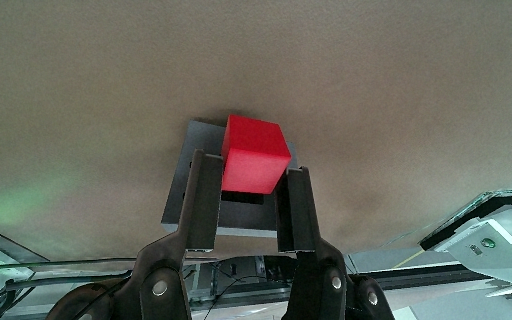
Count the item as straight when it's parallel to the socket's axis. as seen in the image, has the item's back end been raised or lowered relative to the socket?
it's been raised.
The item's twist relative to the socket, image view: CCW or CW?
CCW
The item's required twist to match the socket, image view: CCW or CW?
CW
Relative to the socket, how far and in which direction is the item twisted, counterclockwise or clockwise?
It's twisted 2° counterclockwise.
